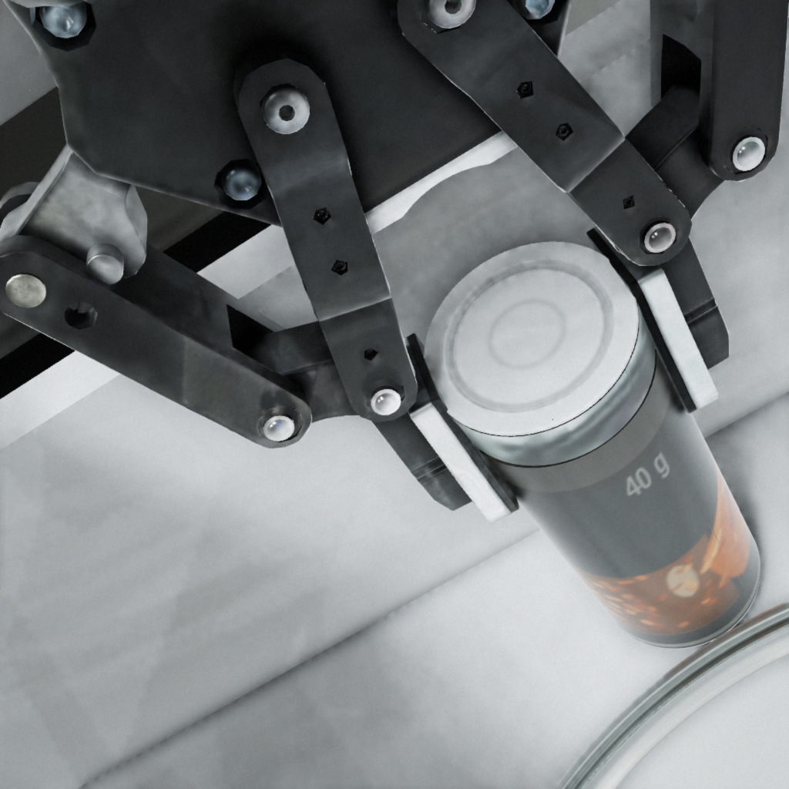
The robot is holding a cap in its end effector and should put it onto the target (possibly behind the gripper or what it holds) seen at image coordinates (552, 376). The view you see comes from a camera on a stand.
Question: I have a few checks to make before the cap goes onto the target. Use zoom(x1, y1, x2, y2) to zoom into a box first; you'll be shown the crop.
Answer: zoom(350, 160, 740, 550)
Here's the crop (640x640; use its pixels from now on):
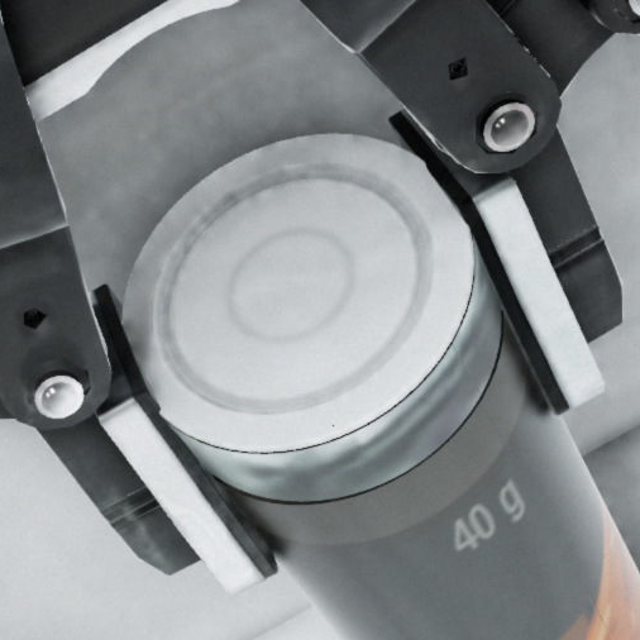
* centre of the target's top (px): [332, 355]
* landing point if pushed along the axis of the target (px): [334, 356]
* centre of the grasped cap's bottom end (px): [325, 342]
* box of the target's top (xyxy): [176, 218, 503, 505]
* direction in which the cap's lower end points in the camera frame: [0.42, 0.48, 0.77]
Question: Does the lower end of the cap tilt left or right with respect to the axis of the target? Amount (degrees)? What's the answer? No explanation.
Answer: 0°
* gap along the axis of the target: 2.9 mm
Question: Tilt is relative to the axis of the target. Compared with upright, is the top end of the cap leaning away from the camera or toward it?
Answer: toward
